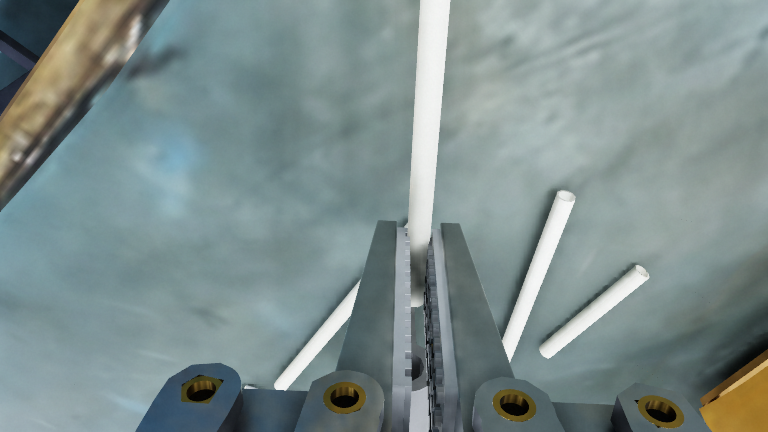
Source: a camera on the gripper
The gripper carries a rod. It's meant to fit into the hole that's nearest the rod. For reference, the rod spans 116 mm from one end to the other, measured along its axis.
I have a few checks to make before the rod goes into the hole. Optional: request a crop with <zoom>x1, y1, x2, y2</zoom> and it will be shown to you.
<zoom>290, 192, 530, 432</zoom>
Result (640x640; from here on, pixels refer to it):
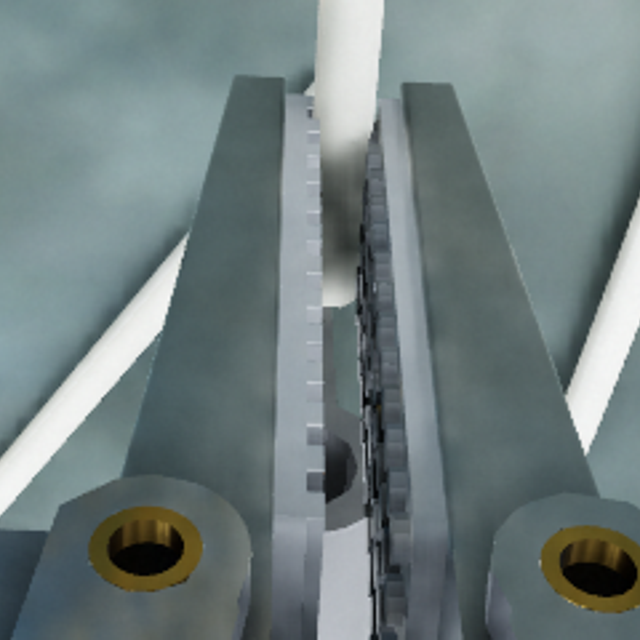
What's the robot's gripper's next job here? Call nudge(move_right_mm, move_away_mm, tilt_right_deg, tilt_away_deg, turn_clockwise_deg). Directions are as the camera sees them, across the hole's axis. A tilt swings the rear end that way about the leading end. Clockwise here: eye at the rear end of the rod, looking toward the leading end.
nudge(-0.4, 3.2, 1, -5, 0)
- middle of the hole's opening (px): (313, 465)
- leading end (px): (331, 287)
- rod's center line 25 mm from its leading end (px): (346, 74)
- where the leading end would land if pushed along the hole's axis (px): (314, 490)
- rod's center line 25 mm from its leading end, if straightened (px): (348, 90)
